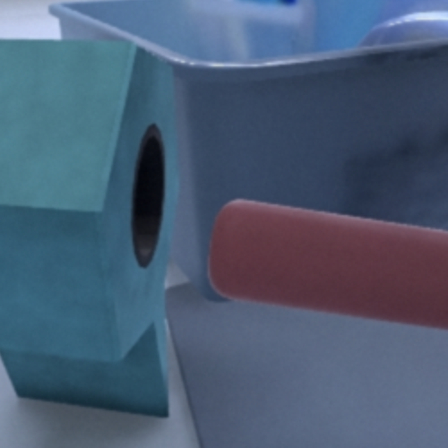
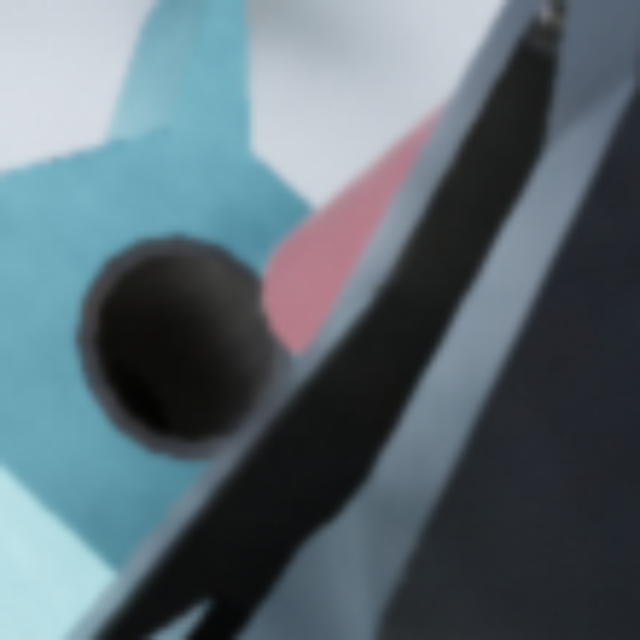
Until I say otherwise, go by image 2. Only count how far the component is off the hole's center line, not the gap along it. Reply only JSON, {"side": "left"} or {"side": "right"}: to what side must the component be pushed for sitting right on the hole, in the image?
{"side": "left"}
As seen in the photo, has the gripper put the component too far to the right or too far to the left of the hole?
It has put it too far to the right.
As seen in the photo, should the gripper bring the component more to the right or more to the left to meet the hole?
It should bring it more to the left.
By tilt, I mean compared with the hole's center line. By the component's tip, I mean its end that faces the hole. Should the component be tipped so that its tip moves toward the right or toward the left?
Its tip should move toward the right.
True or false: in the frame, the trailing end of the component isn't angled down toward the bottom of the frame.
True
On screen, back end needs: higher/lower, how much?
Lower, 3°
